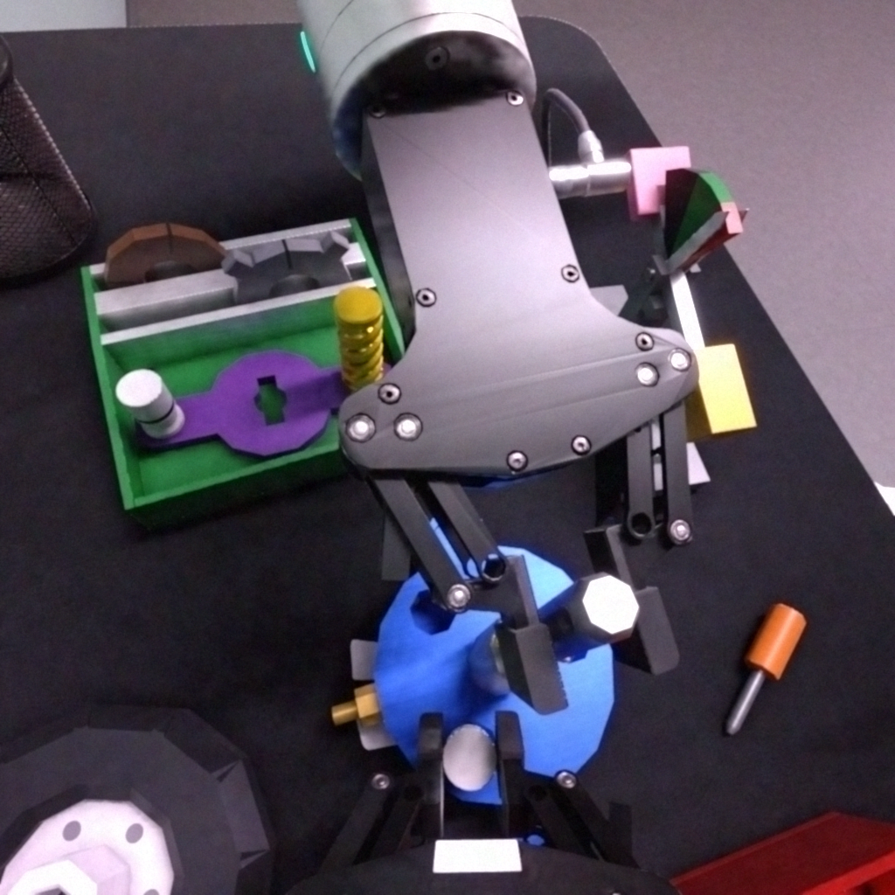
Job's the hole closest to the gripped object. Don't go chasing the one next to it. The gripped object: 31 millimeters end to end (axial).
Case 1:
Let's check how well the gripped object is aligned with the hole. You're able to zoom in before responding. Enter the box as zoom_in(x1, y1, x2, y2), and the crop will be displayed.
zoom_in(420, 690, 540, 810)
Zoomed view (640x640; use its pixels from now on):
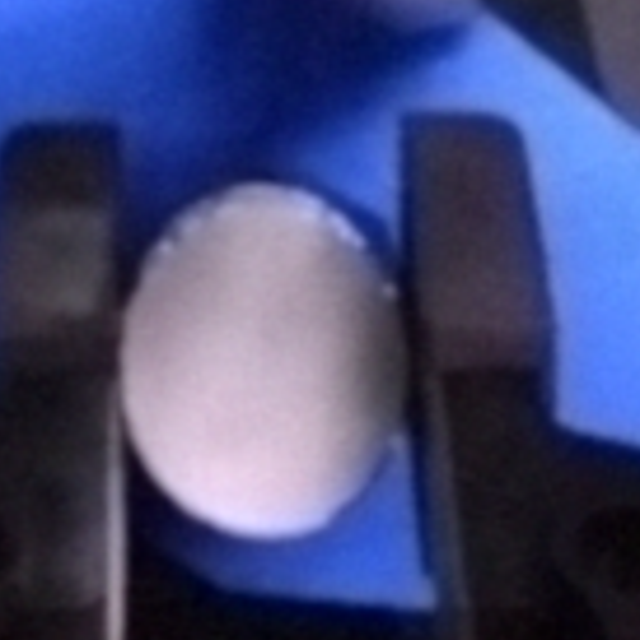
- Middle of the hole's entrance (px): (282, 318)
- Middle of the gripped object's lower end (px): (259, 325)
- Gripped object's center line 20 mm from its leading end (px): (262, 350)
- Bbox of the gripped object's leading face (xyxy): [133, 185, 385, 470]
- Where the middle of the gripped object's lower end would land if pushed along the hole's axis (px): (253, 323)
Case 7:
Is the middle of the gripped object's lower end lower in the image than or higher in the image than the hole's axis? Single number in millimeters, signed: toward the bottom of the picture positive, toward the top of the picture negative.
0.3
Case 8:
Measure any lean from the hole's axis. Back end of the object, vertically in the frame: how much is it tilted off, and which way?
2°, down
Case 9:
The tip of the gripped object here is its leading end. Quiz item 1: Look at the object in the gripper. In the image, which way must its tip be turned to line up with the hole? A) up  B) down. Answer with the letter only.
B
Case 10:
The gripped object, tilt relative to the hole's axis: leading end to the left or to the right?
Right
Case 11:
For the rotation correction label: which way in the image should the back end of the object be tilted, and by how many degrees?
Right, 7°
